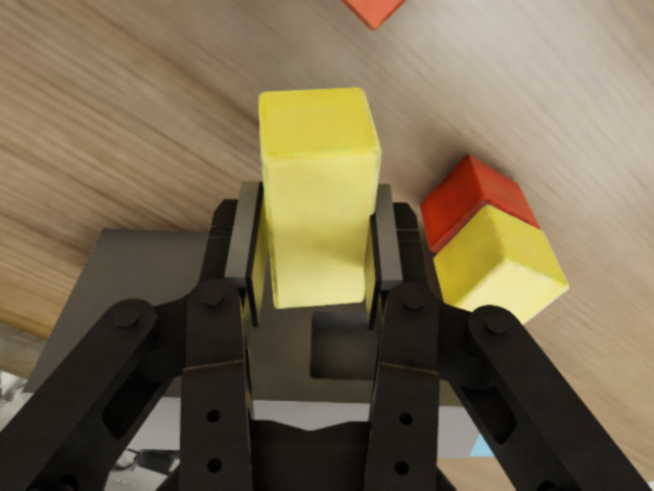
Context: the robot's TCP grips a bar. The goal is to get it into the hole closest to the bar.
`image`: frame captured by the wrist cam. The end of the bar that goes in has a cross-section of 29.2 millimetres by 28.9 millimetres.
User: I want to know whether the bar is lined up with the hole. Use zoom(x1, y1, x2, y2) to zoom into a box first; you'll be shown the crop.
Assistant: zoom(80, 30, 470, 420)
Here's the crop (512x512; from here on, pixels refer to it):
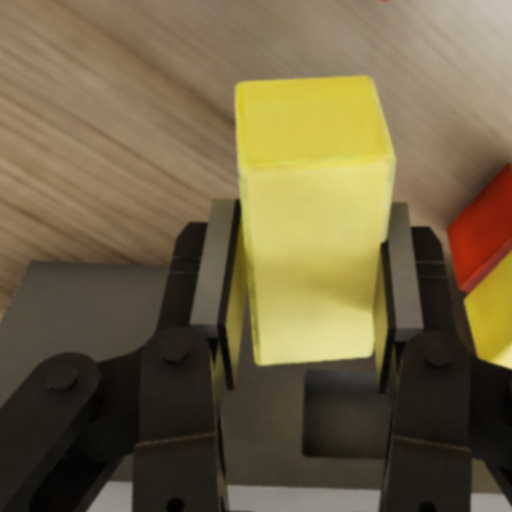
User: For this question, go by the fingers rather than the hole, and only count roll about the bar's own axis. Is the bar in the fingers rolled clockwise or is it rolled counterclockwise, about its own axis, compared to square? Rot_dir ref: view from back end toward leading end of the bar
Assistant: Counterclockwise
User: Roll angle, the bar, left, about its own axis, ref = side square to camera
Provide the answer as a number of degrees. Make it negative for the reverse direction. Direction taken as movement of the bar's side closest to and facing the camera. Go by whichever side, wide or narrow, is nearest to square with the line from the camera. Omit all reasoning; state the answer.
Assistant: -6
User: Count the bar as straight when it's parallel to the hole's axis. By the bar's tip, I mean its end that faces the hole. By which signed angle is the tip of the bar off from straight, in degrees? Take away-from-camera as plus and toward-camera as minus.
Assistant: +6°
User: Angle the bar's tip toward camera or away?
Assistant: toward
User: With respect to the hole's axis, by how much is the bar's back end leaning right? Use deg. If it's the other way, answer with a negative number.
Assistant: -1
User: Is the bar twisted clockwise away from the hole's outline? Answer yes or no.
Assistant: No
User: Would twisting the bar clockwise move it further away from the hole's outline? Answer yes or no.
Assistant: No
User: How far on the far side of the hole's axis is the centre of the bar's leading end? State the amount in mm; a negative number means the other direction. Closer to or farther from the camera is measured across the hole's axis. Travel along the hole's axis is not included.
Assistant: +7.3
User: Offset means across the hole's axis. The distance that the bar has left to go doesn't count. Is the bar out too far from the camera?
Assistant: Yes
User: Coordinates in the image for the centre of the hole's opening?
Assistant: (357, 412)
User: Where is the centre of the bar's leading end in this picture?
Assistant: (309, 318)
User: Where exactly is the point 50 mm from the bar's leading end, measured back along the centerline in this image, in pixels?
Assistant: (310, 163)
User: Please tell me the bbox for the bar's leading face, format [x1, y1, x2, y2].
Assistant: [250, 274, 373, 368]
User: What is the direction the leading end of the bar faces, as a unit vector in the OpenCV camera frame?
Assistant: [-0.02, 0.68, 0.73]
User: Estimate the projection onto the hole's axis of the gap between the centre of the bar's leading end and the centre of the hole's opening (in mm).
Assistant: 27.2 mm
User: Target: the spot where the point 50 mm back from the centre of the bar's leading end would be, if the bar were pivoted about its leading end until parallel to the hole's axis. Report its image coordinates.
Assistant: (318, 150)
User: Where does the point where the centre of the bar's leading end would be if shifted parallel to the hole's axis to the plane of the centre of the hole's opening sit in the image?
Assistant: (305, 386)
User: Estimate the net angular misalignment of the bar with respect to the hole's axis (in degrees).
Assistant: 6°
